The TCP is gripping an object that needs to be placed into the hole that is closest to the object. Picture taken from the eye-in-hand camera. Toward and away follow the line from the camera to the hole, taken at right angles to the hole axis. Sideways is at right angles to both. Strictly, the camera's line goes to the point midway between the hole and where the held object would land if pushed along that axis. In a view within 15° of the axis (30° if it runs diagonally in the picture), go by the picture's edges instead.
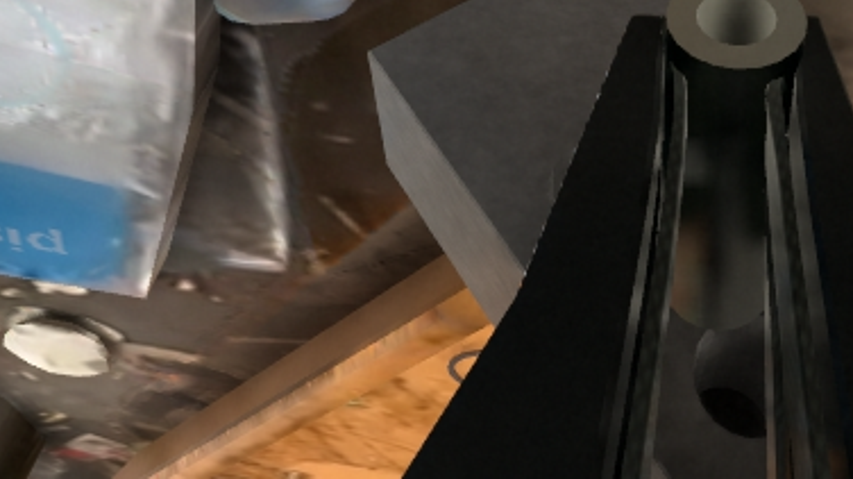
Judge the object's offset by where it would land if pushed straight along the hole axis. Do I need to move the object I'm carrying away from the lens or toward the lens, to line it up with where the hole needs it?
I need to move it toward the lens.
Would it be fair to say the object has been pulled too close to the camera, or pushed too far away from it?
pushed
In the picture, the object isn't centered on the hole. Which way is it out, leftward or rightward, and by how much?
Leftward, 7.4 mm
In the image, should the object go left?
No
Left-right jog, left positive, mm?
-7.4 mm
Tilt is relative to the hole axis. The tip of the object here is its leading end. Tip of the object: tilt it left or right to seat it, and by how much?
Left by 7.1°
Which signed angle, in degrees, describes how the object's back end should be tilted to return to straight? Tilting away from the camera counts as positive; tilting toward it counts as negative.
-5.5°
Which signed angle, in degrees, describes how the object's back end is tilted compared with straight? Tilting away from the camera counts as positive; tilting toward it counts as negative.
+5.5°
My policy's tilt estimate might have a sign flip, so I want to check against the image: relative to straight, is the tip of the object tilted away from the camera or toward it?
The tip is tilted toward the camera.
